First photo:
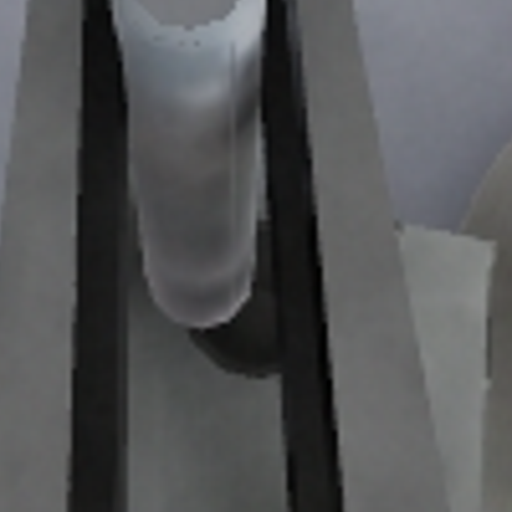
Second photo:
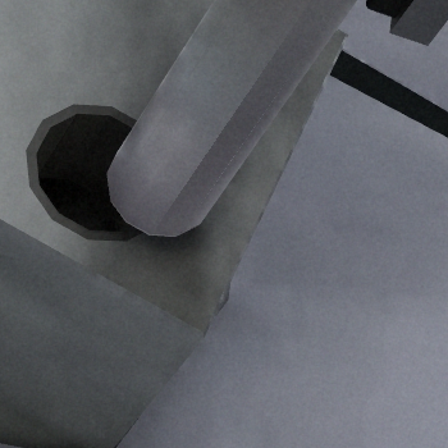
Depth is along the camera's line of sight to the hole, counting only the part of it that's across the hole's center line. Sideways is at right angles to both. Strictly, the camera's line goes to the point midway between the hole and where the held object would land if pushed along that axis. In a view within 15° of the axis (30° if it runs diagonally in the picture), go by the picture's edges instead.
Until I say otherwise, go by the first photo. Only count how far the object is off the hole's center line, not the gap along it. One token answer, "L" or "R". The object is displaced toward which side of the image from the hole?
L
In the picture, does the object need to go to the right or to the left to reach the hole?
It needs to go to the right.
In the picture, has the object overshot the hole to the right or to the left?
It has overshot to the left.
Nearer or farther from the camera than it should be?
farther
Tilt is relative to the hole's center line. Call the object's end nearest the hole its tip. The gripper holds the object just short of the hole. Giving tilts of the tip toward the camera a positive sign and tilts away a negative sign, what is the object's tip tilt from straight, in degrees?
-5°
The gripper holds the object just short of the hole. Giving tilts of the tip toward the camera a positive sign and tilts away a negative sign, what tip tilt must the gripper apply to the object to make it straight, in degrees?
+5°
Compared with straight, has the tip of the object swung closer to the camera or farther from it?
farther
